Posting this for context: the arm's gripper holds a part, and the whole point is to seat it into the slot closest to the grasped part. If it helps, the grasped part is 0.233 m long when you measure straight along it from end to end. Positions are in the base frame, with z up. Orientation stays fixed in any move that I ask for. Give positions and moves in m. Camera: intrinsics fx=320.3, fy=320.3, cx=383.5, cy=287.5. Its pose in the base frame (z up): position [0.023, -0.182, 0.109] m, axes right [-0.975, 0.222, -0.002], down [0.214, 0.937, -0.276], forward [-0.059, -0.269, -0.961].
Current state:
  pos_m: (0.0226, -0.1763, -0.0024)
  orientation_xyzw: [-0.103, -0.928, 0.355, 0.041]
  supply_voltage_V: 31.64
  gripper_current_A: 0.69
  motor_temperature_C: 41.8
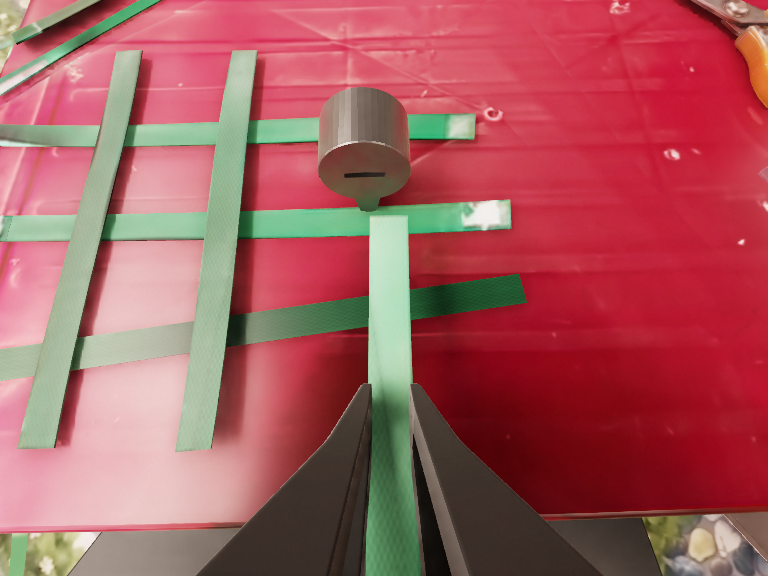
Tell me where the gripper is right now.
(0.0226, -0.1763, -0.0024)
